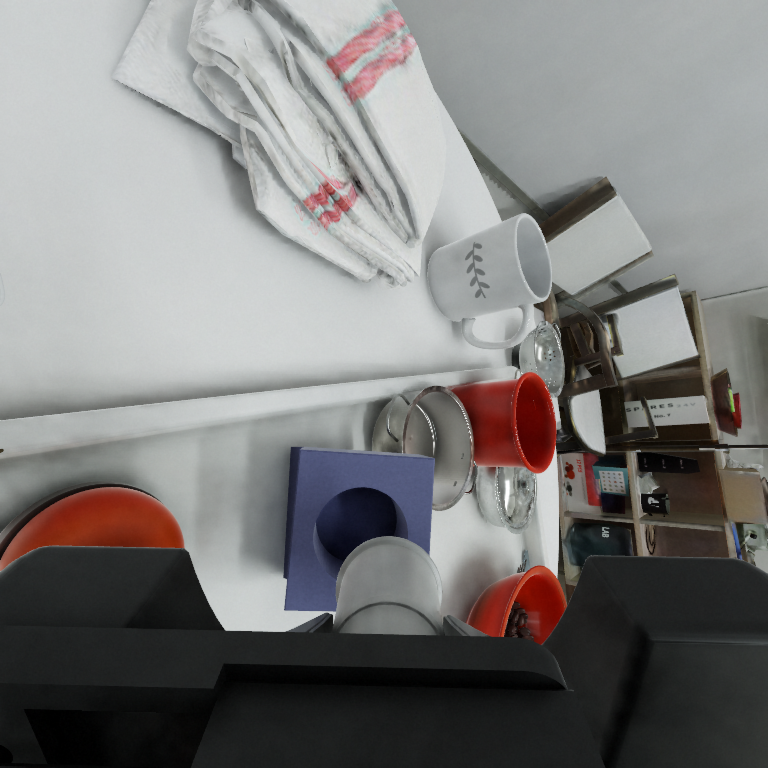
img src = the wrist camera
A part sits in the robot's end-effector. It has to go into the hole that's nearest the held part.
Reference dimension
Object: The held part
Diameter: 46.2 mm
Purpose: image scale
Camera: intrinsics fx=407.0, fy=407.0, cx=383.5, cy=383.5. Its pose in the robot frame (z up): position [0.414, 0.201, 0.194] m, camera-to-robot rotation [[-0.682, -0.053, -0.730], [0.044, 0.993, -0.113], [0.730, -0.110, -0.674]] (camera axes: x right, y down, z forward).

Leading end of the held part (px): (389, 588)
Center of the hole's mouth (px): (361, 535)
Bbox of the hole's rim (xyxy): [313, 487, 407, 585]
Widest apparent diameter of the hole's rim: 99 px
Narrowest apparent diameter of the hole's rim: 93 px
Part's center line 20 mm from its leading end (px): (388, 612)
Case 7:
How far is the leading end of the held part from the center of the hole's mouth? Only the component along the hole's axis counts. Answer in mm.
Unclear when looking along the axis: probably 28 to 52 mm. A look from the side would settle it.
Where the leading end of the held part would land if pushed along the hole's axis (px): (379, 562)
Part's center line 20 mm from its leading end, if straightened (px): (396, 608)
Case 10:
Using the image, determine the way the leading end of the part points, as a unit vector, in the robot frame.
[-0.75, -0.06, -0.66]
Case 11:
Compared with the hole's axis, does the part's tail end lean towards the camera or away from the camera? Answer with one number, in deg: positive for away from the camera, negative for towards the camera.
1
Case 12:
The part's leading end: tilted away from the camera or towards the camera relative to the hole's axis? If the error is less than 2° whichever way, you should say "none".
none
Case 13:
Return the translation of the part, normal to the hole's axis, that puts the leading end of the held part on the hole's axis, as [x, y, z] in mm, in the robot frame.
[6.9, -14.1, -5.7]
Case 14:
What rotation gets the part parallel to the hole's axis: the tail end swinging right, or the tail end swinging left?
Right
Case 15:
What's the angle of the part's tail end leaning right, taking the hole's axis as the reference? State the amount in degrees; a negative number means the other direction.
-9
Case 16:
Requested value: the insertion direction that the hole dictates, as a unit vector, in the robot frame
[-0.64, 0.00, -0.77]
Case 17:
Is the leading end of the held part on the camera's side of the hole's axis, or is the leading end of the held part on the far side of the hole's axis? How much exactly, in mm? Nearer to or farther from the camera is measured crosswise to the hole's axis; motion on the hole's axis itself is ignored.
16.1 mm to the far side
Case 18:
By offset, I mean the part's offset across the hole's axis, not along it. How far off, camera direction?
16.1 mm too far from the camera.
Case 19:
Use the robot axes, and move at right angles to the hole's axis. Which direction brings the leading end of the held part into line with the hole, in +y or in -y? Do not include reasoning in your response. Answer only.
-y
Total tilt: 9°
